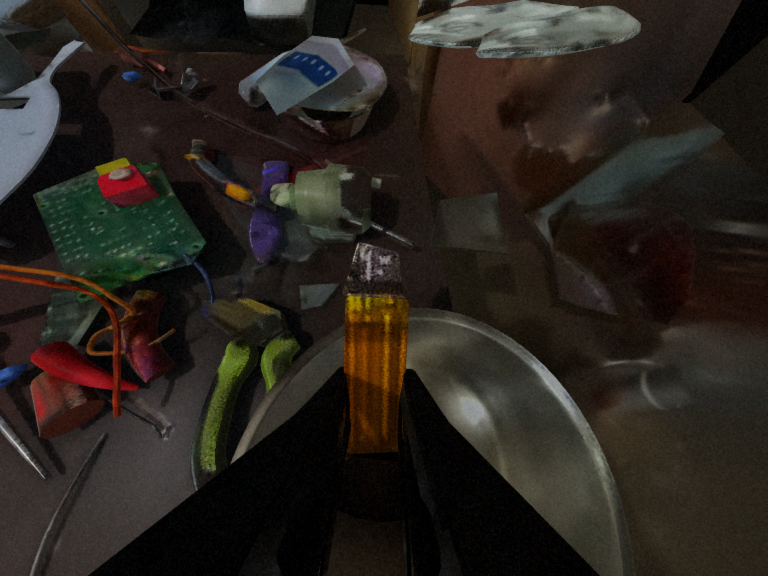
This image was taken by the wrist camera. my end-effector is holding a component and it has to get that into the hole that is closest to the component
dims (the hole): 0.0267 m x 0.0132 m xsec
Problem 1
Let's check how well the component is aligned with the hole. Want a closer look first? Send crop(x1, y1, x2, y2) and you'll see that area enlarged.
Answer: crop(230, 230, 520, 520)
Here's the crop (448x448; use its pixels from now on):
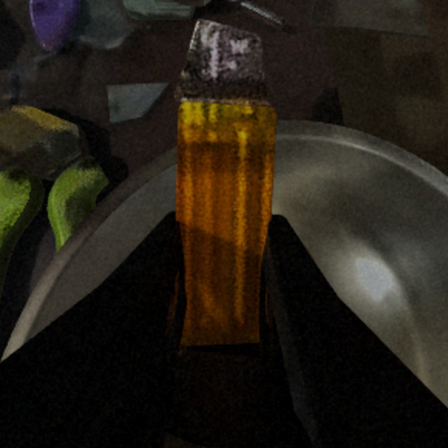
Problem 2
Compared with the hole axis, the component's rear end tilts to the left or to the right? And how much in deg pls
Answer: 0°
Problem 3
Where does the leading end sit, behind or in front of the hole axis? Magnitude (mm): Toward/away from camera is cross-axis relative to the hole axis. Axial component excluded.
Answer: In front, 4.5 mm
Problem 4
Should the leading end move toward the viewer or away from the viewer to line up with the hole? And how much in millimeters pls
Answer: Away, 4.5 mm
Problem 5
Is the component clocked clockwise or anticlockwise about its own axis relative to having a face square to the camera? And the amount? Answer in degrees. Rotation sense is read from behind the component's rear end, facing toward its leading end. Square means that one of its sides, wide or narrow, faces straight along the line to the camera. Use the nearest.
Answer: Anticlockwise, 4°
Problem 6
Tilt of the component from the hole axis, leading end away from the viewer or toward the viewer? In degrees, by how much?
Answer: Away, 3°
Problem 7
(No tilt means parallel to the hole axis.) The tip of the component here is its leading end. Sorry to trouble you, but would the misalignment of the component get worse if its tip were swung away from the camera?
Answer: Yes
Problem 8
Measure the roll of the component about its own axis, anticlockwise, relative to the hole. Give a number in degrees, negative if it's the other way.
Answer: +7
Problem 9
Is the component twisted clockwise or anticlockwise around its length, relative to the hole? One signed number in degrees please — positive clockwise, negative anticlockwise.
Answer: -7
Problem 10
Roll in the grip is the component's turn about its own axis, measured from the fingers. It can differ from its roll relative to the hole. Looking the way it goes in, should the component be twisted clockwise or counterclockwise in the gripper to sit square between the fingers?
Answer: It should be twisted clockwise in the gripper.
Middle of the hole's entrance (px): (231, 336)
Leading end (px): (217, 330)
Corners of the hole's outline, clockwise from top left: (189, 315), (276, 324), (279, 359), (180, 349)
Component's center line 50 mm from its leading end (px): (230, 152)
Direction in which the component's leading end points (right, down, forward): [-0.08, 0.99, 0.11]
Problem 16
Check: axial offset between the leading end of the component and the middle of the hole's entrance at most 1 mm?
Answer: No
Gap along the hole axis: 4.7 mm
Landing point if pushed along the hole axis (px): (215, 347)
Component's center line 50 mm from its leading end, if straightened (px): (230, 149)
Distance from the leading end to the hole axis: 6.1 mm
